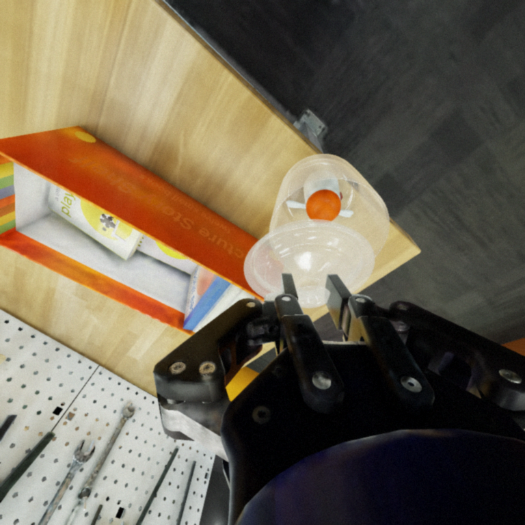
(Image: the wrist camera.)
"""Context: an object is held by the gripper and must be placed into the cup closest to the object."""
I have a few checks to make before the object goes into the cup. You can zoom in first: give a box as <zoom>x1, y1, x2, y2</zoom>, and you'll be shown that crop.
<zoom>220, 140, 460, 380</zoom>
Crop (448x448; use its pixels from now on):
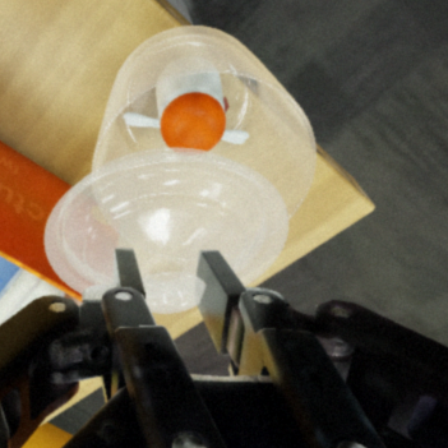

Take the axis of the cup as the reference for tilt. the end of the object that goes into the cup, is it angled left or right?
left

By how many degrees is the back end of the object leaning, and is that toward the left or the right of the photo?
2.1°, toward the right.
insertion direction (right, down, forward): [0.12, -0.59, 0.80]

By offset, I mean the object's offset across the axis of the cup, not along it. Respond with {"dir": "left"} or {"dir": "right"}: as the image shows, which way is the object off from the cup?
{"dir": "left"}
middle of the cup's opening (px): [199, 178]
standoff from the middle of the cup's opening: 14.5 mm

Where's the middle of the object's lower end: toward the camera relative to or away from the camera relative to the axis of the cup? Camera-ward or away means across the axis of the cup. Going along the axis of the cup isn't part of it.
away
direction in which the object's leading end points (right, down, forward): [0.03, -0.75, 0.66]
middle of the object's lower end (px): [160, 227]

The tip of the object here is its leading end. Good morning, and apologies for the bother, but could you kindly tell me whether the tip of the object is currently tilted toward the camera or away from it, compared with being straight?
Toward

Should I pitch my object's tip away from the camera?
Yes.
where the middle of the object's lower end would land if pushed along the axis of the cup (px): [159, 207]
